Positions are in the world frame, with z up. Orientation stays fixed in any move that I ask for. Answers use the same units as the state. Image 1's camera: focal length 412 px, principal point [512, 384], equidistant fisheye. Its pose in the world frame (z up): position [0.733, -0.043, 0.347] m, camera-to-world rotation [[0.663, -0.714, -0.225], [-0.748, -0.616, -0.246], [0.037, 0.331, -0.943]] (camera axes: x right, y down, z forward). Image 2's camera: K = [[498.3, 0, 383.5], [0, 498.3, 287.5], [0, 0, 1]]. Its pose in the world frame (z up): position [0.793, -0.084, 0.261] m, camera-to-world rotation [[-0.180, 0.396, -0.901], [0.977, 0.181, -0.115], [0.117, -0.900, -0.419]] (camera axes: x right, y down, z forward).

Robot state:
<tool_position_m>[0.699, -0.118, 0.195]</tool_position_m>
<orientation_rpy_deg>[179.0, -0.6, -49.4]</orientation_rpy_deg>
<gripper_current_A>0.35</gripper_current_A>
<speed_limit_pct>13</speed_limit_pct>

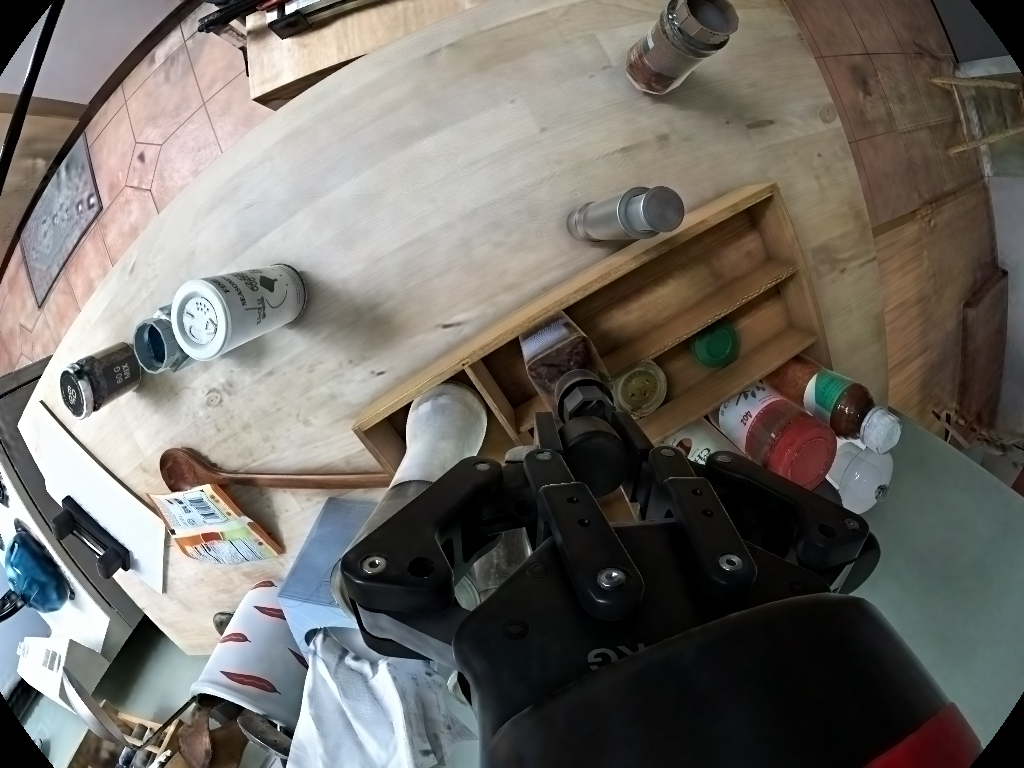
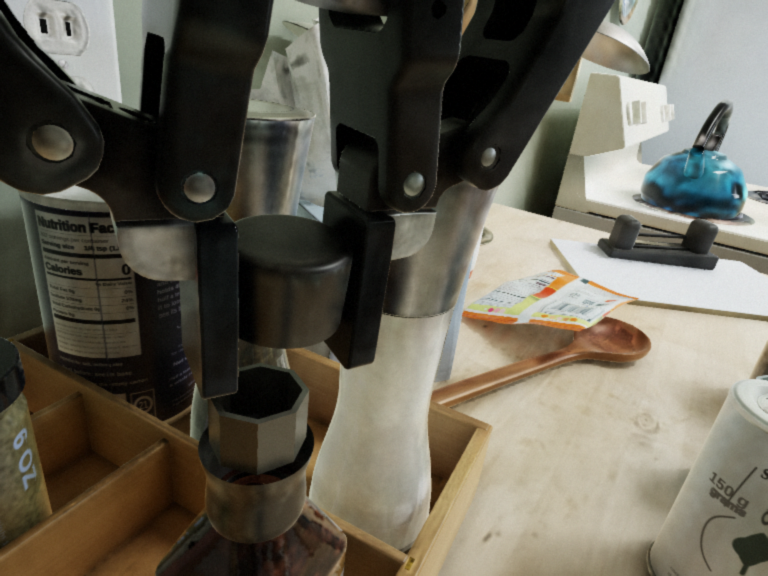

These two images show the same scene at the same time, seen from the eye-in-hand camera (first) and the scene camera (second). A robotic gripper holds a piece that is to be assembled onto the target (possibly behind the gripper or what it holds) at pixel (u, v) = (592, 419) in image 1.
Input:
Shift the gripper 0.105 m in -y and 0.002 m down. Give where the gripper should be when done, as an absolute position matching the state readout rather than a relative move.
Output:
[0.699, -0.223, 0.193]
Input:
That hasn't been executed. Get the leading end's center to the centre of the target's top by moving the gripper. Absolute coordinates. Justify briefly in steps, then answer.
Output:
Now at [0.699, -0.118, 0.195]
Move by [0.008, -0.002, -0.017]
x: 0.699 + 0.008 = 0.707
y: -0.118 - 0.002 = -0.120
z: 0.195 - 0.017 = 0.178
Final answer: [0.707, -0.120, 0.178]
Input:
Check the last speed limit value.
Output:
13%
